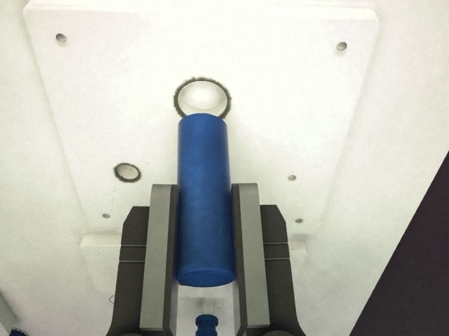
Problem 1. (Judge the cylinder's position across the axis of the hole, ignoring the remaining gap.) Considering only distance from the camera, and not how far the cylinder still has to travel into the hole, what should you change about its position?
Move it farther from the camera
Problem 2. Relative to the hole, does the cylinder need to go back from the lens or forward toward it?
Back from the lens, 6.0 mm.
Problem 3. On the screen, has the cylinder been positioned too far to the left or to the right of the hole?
It has been positioned too far to the right.
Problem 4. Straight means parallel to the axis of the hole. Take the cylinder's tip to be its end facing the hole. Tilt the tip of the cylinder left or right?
Right
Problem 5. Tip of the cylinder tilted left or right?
Left
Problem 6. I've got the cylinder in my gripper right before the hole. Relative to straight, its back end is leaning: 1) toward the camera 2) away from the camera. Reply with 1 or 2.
2
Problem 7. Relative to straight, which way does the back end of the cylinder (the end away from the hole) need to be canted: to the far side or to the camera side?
Camera side
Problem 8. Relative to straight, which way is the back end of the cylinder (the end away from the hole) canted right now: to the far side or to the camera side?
Far side
